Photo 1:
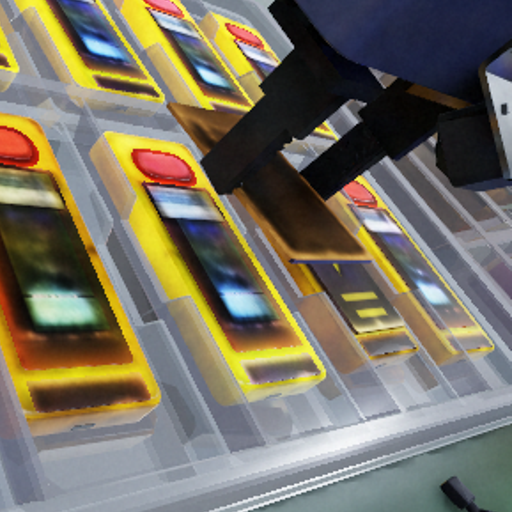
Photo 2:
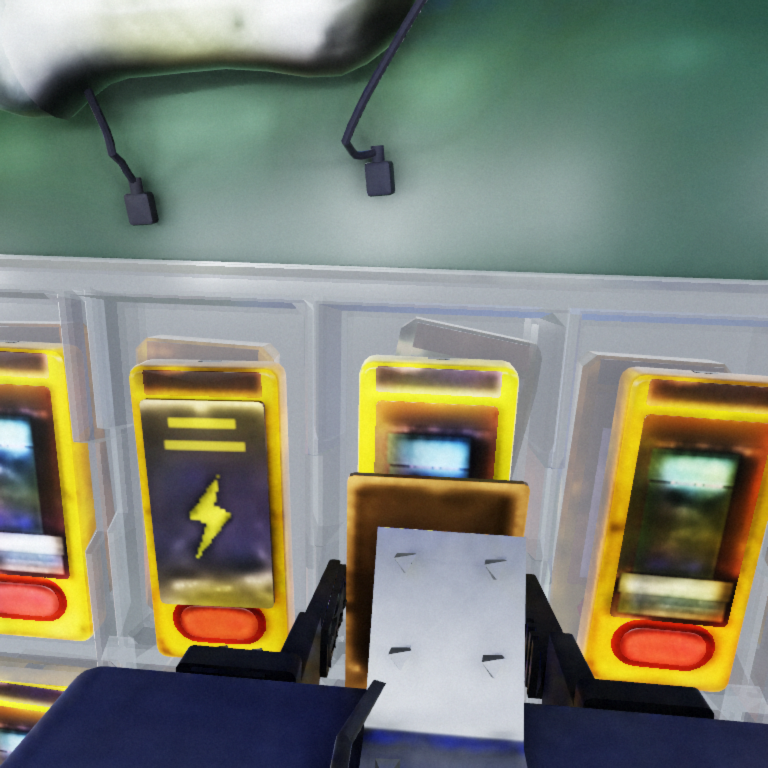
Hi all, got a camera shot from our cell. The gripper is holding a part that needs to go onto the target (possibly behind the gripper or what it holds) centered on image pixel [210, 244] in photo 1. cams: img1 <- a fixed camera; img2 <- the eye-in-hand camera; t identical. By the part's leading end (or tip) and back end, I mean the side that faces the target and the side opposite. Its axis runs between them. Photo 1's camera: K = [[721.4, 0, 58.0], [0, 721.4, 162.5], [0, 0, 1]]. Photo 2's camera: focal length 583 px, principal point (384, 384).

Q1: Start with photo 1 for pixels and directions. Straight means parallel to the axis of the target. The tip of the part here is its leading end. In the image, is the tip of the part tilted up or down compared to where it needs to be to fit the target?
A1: down
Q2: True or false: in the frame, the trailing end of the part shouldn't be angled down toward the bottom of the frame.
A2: False
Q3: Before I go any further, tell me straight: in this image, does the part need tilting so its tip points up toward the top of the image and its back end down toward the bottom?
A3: Yes
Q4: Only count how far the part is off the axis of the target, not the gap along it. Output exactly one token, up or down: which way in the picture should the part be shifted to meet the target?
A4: down
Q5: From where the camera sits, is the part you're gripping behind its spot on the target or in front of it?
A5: Behind
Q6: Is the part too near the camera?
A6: No
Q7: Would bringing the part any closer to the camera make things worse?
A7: No
